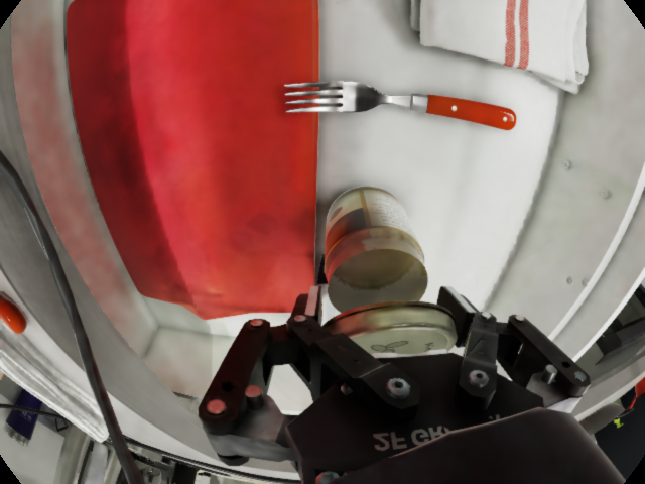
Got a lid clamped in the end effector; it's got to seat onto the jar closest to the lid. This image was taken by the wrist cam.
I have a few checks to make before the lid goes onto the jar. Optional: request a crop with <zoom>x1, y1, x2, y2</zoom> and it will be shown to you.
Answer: <zoom>230, 230, 440, 440</zoom>
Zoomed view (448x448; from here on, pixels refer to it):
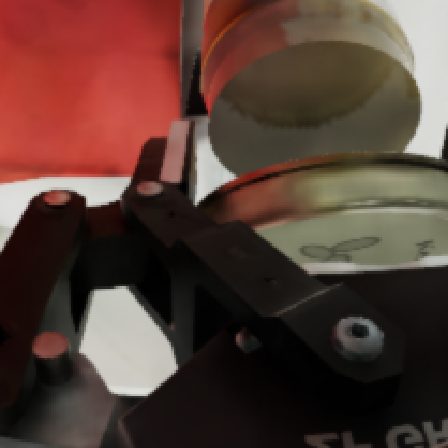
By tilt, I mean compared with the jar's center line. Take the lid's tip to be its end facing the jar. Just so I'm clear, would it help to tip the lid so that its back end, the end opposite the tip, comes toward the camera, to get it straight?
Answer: Yes
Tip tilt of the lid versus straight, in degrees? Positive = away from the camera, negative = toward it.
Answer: -10.9°
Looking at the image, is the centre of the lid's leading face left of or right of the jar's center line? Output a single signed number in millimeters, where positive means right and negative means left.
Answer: 0.8
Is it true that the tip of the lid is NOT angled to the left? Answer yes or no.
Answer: yes
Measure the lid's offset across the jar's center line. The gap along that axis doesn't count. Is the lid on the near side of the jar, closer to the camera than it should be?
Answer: Yes
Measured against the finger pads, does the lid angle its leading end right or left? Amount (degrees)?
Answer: 0.2° left
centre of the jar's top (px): [316, 128]
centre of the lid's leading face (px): [335, 224]
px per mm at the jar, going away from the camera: 2.2
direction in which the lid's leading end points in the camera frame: [0.03, -0.73, 0.68]
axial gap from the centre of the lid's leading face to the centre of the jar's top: 39.0 mm
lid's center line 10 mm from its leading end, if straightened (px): [340, 257]
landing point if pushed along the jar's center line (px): [317, 118]
